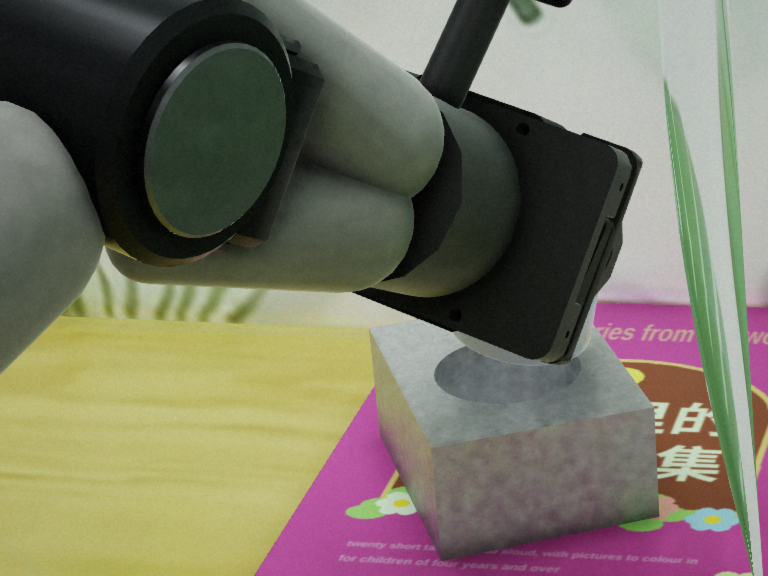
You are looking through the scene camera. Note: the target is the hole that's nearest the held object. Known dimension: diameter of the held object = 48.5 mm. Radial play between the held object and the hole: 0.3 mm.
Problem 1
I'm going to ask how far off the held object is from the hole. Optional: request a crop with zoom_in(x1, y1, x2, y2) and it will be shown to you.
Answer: zoom_in(340, 220, 680, 560)
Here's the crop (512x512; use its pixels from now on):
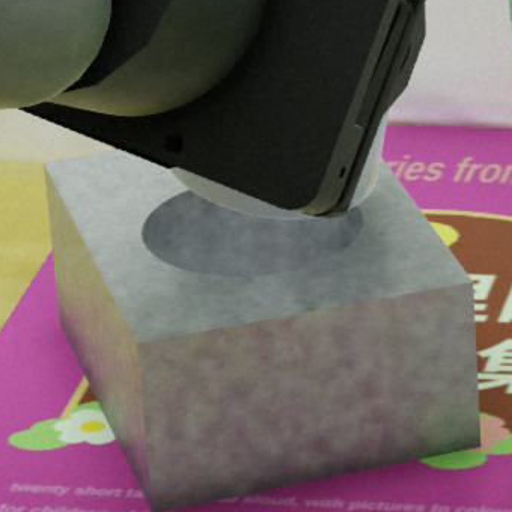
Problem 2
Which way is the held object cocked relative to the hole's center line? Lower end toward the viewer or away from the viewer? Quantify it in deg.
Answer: Away, 5°
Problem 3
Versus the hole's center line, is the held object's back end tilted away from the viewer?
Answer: No
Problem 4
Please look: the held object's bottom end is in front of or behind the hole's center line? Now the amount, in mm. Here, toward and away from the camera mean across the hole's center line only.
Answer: Behind, 6 mm
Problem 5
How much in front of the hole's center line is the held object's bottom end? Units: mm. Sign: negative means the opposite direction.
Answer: -6
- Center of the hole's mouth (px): [252, 225]
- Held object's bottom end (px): [267, 165]
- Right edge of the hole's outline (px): [363, 217]
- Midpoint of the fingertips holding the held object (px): [309, 21]
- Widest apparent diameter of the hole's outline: 222 px
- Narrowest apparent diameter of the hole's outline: 99 px
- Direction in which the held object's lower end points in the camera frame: [-0.12, 0.87, 0.49]
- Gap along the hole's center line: 12 mm
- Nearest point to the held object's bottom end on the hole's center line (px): [248, 178]
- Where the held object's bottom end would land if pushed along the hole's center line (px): [271, 212]
